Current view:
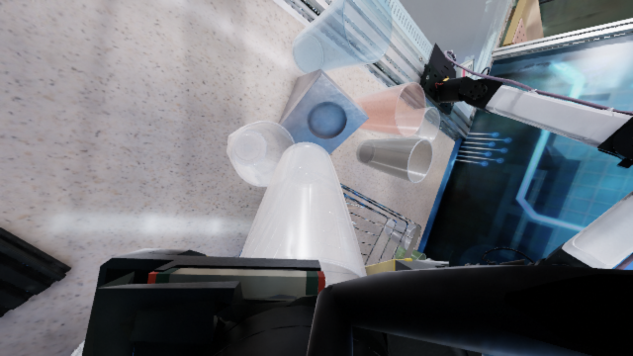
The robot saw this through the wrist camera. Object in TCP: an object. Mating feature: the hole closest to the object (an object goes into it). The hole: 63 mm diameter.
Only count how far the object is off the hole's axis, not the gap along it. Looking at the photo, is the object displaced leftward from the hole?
Yes

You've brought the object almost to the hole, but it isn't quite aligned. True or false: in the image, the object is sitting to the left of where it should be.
True

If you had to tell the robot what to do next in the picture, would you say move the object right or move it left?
I'd say move it right.

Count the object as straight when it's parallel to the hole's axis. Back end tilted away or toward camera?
toward
